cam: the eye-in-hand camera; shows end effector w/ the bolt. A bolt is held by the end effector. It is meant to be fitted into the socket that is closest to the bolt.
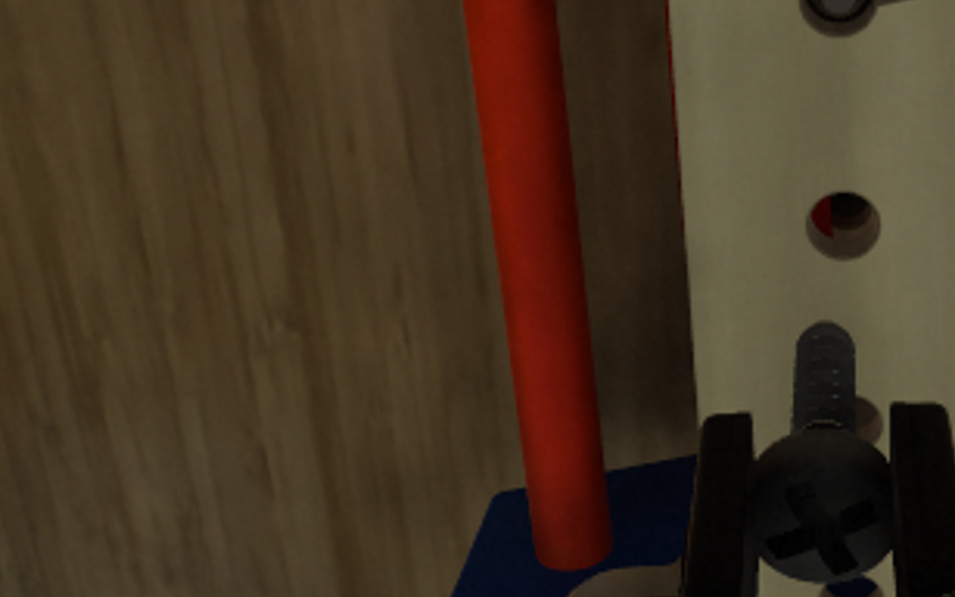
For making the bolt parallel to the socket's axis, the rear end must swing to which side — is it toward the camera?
Yes
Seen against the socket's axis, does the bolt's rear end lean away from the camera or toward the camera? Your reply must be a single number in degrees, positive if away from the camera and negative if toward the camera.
3
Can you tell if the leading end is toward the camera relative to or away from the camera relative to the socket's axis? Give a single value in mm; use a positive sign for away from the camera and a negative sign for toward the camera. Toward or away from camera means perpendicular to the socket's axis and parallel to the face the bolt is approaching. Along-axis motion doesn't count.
4.7
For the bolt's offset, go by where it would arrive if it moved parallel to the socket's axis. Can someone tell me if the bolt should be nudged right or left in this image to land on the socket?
It should be nudged right.
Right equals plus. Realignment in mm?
2.7 mm
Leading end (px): [825, 335]
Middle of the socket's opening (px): [843, 226]
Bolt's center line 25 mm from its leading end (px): [823, 421]
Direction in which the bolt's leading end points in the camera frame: [0.03, -0.46, 0.89]
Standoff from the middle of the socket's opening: 33.9 mm
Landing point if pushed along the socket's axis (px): [827, 250]
